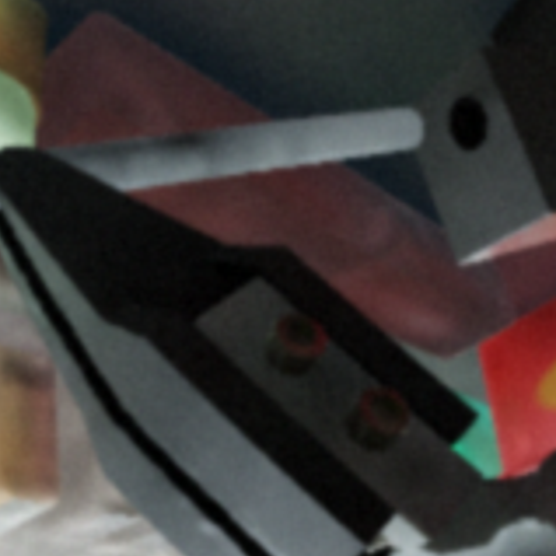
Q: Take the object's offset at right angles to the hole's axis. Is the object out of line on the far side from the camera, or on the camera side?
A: On the far side from the camera, 3.9 mm.
